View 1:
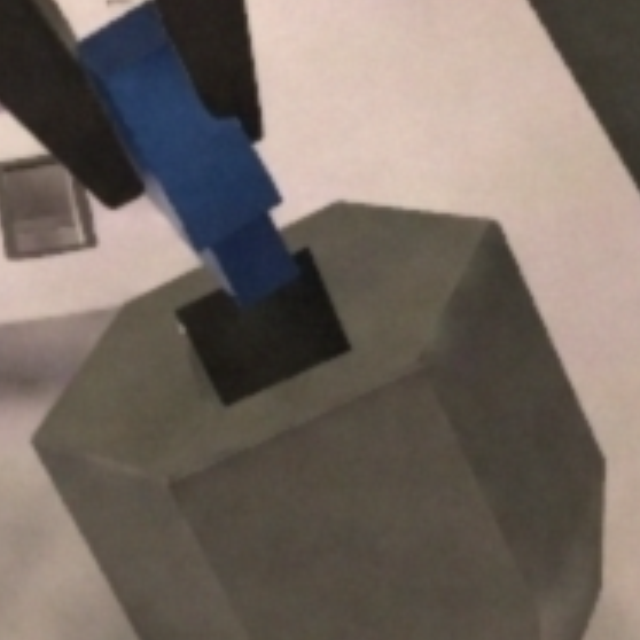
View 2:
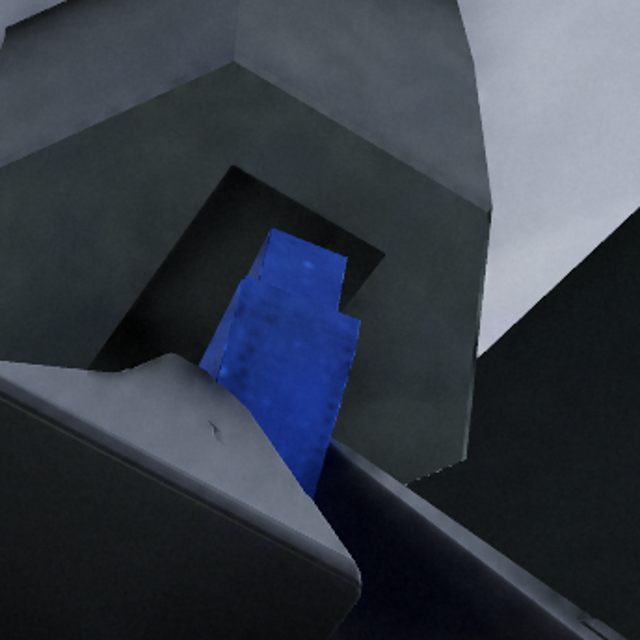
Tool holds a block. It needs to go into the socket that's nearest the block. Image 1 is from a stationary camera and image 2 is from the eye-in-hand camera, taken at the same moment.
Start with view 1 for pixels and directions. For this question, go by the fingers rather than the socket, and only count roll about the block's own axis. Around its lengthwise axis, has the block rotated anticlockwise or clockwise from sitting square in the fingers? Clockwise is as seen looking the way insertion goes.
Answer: Anticlockwise

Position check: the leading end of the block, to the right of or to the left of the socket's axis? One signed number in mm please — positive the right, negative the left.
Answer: 1

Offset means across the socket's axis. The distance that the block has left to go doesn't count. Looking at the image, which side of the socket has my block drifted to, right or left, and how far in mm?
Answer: Right, 1 mm

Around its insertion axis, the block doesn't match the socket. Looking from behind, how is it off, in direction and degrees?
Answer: Counter-clockwise by 10.5°

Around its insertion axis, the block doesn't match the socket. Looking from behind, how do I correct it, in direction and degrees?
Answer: Clockwise by 10.5°

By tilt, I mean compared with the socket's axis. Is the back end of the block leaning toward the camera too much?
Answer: Yes

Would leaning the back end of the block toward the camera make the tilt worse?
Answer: Yes

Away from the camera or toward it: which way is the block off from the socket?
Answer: away

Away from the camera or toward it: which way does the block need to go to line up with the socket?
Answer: toward
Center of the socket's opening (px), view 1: (258, 328)
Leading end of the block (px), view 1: (237, 253)
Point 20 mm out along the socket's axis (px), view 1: (172, 155)
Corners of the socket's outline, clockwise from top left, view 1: (174, 310), (308, 246), (353, 349), (205, 418)
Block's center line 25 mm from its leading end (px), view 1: (132, 51)
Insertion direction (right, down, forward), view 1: [0.45, 0.81, 0.38]
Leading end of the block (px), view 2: (266, 325)
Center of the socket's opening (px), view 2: (221, 327)
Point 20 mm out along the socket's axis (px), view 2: (209, 463)
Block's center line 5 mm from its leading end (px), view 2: (258, 364)
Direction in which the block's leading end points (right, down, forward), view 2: [0.07, -0.56, 0.82]
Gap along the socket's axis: 6 mm
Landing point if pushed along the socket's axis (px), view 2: (268, 288)
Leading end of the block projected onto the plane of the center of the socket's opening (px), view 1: (262, 303)

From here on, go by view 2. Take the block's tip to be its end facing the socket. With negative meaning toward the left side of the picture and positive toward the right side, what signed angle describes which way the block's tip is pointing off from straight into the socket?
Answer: +5.2°
